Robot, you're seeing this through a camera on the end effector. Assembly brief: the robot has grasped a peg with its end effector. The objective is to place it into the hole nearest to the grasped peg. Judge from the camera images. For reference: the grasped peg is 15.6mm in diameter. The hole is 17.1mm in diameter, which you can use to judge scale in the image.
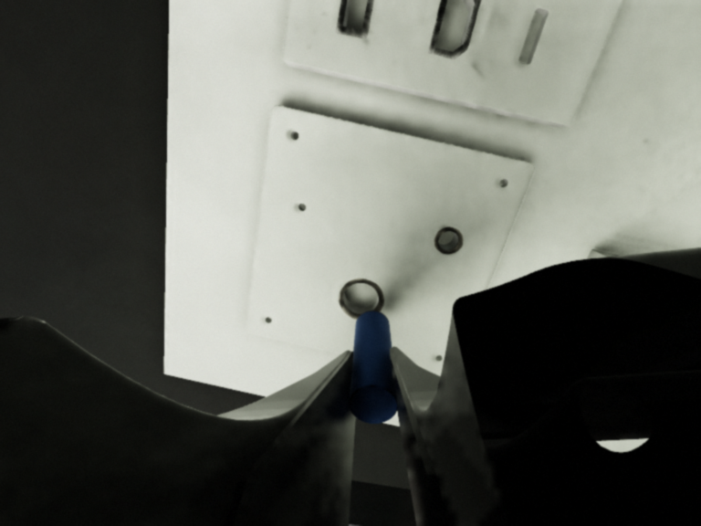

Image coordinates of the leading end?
(372, 325)

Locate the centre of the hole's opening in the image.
(361, 299)

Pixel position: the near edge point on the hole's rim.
(361, 282)

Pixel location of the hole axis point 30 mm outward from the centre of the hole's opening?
(358, 331)

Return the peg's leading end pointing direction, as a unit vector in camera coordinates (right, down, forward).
[0.06, -0.34, 0.94]

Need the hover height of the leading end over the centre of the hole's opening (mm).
12 mm

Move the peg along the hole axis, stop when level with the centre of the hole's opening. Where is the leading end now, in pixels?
(372, 313)

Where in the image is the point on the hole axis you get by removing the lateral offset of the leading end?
(360, 310)

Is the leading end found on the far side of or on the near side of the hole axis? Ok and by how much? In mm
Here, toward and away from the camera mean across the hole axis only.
Far side, 7 mm

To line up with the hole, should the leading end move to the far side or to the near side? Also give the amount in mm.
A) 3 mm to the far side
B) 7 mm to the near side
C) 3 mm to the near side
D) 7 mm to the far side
B

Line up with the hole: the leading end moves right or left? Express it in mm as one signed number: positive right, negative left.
-6

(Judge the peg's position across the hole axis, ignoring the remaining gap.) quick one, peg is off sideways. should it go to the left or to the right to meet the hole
to the left
